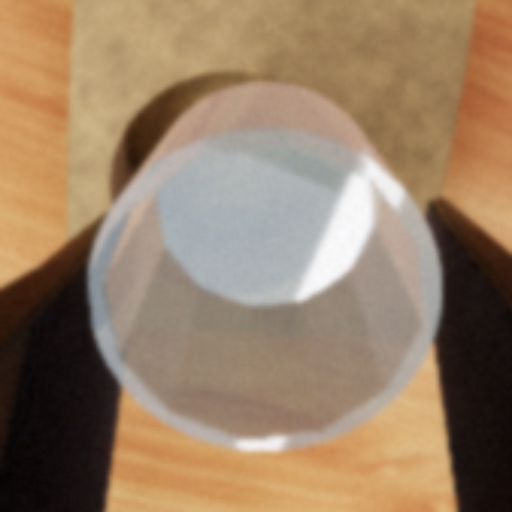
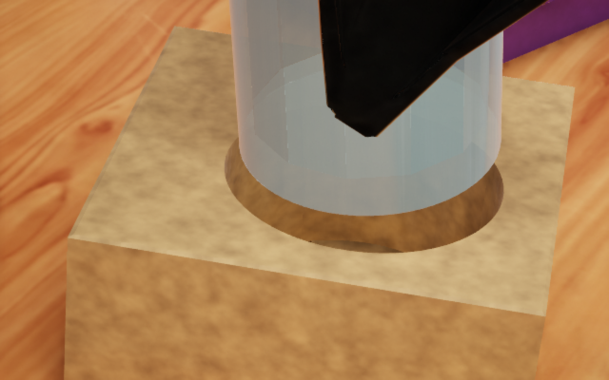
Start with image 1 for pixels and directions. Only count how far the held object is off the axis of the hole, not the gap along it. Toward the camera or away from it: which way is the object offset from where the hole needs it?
Away
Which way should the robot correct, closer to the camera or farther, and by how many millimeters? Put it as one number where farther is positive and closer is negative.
-1.7 mm
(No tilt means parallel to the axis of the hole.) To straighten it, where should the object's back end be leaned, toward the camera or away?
It should be leaned away from the camera.
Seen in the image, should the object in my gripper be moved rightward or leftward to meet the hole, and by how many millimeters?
Leftward, 8.3 mm
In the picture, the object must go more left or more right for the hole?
More left
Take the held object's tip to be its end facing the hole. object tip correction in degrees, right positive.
-4
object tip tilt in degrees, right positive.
4
